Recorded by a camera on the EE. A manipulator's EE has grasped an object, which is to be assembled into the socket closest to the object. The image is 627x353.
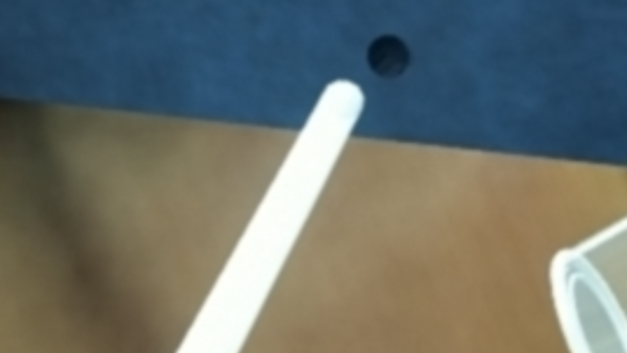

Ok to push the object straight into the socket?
No. Swing the object's tail end 3° left and 9° toward the top of the picture, pivoting on its leading end. Then guide it straight in.
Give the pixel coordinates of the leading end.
(343, 100)
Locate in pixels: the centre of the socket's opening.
(388, 56)
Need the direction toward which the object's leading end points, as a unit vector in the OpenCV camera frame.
[0.28, -0.51, 0.81]
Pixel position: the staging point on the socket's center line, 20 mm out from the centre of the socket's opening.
(356, 84)
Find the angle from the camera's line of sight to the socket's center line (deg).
17°
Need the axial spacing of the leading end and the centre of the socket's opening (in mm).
28.2 mm
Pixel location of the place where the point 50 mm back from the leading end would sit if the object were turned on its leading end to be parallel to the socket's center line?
(237, 195)
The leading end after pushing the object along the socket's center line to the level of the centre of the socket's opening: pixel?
(388, 59)
